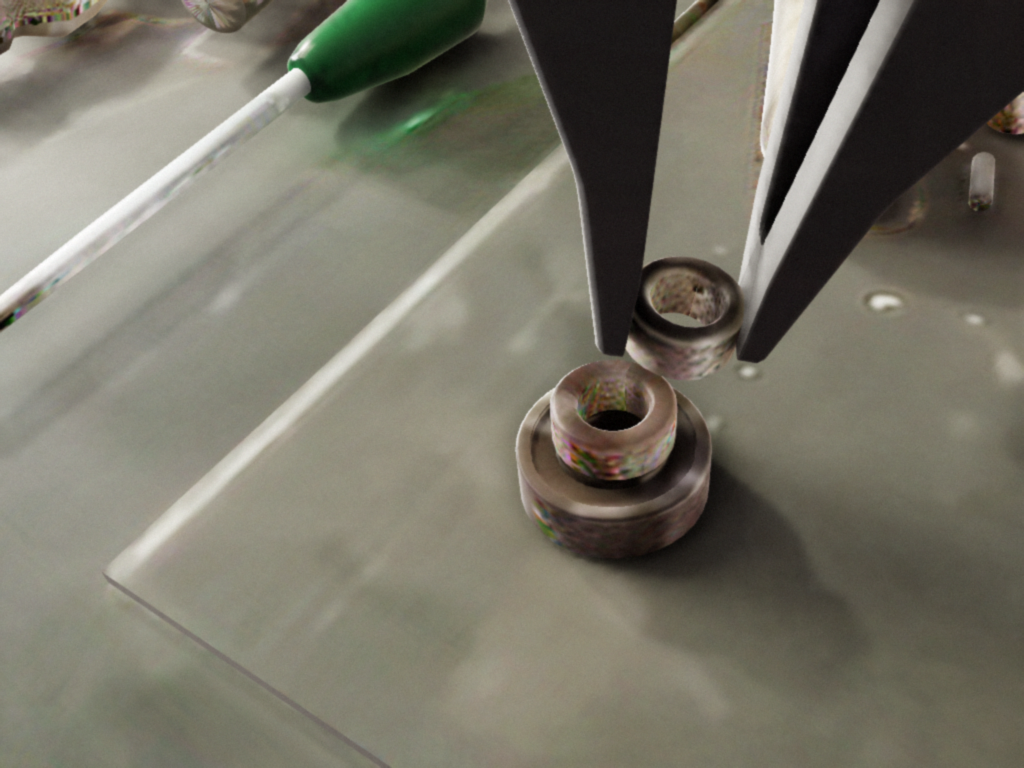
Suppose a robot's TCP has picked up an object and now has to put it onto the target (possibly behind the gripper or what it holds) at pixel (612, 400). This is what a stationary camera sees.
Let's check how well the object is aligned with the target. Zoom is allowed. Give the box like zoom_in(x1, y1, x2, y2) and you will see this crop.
zoom_in(490, 120, 930, 560)
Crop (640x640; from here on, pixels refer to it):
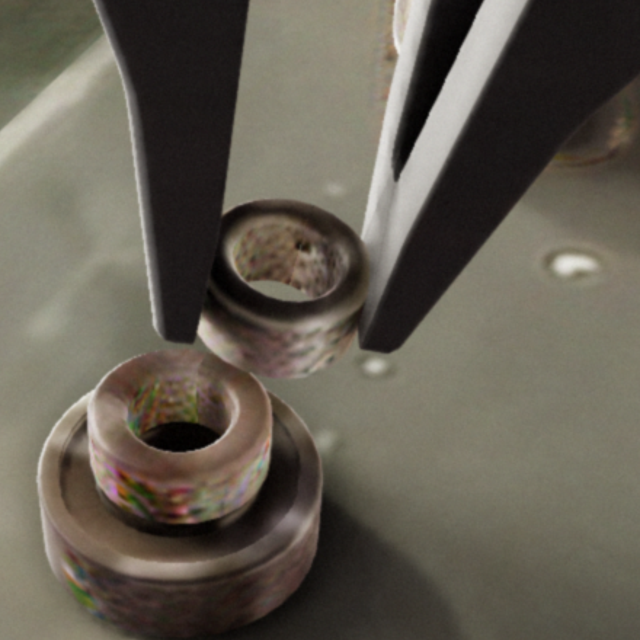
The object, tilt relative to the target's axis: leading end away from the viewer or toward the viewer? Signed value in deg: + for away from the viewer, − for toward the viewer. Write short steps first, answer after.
If it were straight, the object would be seen about 47° from end-on
It's seen about 42° from end-on
Its tail end leans 47 - 42 = 5° toward the viewer, so its leading end points away from the viewer
Answer: 5
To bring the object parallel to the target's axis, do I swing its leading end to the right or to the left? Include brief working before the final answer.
Leading end at (271, 318)
10 mm back along its center line: (290, 246)
If it were straight, that would be at (274, 239)
The difference has a component of 15.5 px to the right
At about 11.14 px/mm, that's 15.5 / 11.14 = 1.4 mm
Its tail end leans asin(1.4 / 10) = 8° that way, so its leading end points to the left
Answer: Right
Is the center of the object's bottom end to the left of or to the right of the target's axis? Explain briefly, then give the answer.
Leading end at (271, 318), target at (178, 407)
Gap along the axis ≈ 12.7 mm
Pushed straight on, it lands at (267, 409)
Its miss has a component of 89.2 px to the right
Scale that way ≈ 9.86 px/mm
Offset = 89.2 / 9.86 = 9.0 mm
Answer: Right
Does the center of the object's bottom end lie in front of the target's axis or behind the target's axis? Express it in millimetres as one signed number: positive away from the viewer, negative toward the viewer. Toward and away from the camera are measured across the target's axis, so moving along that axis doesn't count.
-0.1
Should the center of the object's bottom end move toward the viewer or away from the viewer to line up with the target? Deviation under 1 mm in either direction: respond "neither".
neither
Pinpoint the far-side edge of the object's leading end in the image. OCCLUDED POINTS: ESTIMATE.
(271, 257)
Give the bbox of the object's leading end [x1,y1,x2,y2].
[189, 257, 354, 384]
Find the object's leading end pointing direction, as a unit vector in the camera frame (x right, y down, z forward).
[-0.05, 0.62, 0.78]
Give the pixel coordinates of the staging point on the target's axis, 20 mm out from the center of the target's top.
(175, 260)
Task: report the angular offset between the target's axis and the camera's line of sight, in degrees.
43
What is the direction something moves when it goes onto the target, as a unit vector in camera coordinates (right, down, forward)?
[0.08, 0.70, 0.71]
